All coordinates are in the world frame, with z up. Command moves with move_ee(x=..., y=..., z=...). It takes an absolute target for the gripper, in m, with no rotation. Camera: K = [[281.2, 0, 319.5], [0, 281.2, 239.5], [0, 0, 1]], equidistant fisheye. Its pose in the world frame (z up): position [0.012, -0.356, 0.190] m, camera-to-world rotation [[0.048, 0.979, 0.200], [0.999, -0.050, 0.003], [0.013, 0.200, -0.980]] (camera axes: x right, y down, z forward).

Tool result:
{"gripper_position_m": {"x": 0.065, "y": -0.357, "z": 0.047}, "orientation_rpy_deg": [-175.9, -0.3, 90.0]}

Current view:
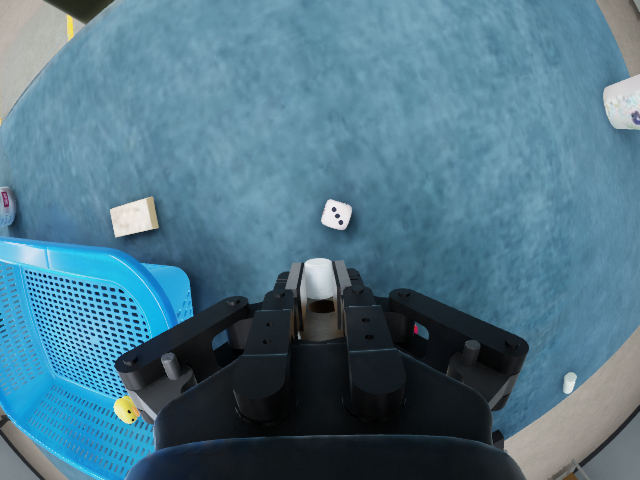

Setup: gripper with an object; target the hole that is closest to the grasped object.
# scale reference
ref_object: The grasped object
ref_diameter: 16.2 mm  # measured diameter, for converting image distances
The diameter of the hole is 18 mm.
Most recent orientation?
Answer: [-175.9, -0.3, 90.0]
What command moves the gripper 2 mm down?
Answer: move_ee(x=0.065, y=-0.357, z=0.045)
